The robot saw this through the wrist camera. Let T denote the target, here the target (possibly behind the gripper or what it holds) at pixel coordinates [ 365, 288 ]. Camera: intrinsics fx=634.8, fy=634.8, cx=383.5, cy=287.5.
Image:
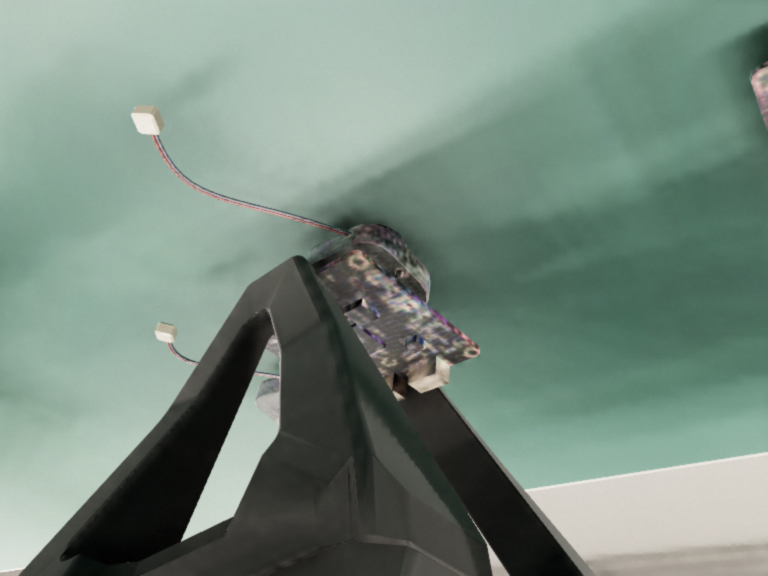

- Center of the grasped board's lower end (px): (355, 331)
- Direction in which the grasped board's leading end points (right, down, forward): [0.10, -0.76, 0.64]
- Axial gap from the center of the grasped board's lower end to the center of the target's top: 0.0121 m
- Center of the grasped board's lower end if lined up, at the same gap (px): (356, 331)
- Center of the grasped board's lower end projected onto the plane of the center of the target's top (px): (364, 289)
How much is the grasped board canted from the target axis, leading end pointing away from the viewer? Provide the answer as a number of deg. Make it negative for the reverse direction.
-1
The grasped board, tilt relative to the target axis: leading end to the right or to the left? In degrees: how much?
Left, 2 deg
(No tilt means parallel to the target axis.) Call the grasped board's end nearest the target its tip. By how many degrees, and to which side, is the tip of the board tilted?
2° to the left
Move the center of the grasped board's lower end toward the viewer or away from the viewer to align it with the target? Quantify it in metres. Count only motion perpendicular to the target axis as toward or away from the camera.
Toward, 0.0004 m
